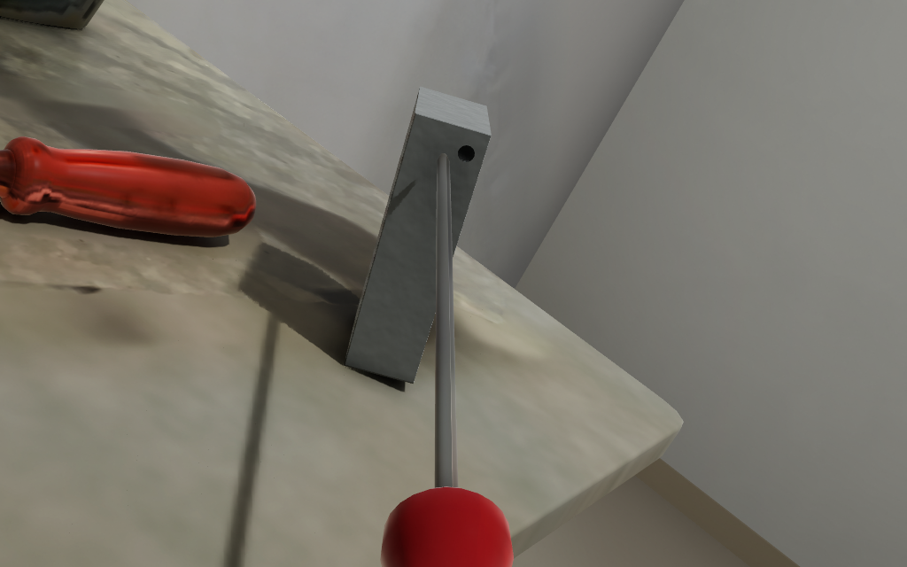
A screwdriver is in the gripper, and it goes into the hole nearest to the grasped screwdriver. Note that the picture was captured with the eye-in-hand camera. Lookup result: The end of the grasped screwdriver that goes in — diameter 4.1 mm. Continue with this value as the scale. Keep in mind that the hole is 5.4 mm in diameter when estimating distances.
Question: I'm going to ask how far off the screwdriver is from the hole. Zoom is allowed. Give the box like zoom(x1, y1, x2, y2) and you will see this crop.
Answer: zoom(400, 110, 500, 210)
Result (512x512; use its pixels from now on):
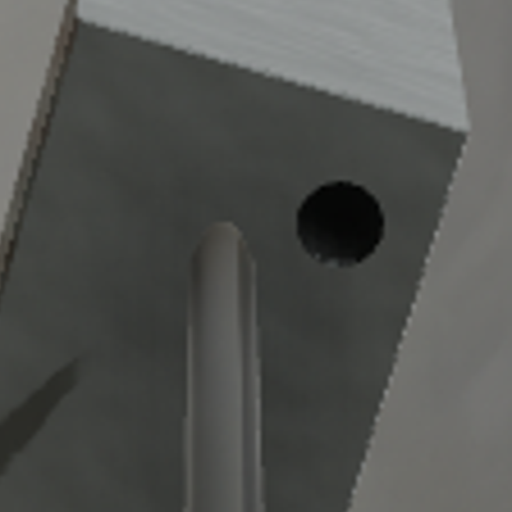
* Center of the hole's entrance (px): [340, 224]
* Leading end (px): [221, 229]
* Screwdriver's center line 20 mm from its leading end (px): [222, 357]
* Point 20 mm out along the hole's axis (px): [344, 306]
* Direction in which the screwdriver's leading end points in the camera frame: [-0.01, -0.49, 0.87]
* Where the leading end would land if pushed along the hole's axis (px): [221, 217]
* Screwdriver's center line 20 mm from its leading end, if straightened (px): [217, 312]
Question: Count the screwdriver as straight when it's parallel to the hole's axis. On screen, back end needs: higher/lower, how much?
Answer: Higher, 8°
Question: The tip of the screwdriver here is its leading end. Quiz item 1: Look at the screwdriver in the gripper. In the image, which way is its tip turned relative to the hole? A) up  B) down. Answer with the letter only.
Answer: A
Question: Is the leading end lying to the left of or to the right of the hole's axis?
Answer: Left
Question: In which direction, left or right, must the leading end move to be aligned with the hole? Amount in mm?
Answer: 7.3 mm right
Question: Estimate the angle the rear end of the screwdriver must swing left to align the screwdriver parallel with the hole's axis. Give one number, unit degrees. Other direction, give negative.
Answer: 1
